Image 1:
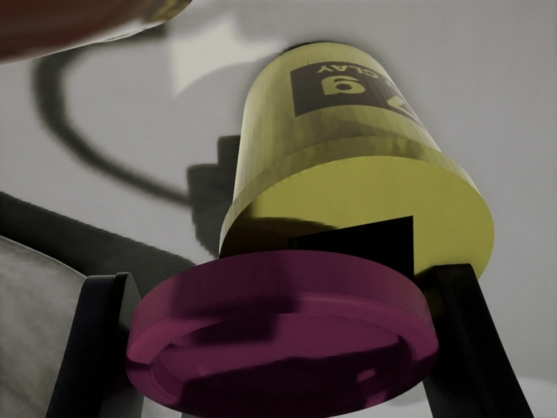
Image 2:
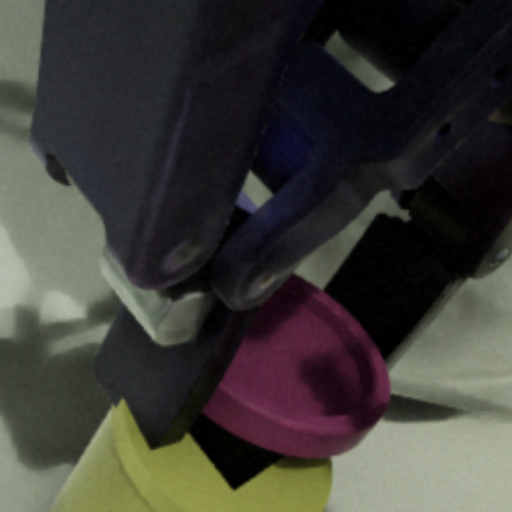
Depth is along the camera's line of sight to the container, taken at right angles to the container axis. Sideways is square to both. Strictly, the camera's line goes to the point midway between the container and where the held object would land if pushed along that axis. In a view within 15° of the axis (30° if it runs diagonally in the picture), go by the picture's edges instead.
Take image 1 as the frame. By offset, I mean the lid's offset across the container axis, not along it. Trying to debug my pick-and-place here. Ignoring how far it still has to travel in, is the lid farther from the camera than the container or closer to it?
Farther
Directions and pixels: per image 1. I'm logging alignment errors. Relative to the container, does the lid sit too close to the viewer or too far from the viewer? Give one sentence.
It sits too far from the viewer.
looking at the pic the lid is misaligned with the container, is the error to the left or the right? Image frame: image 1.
to the left
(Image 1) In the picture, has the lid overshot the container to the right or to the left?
It has overshot to the left.
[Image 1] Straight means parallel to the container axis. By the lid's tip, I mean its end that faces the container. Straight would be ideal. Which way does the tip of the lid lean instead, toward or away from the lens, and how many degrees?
Toward the lens, 8°
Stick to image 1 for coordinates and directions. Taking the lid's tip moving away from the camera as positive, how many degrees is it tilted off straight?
-8°
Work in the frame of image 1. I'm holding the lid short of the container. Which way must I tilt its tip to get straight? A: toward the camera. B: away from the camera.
B
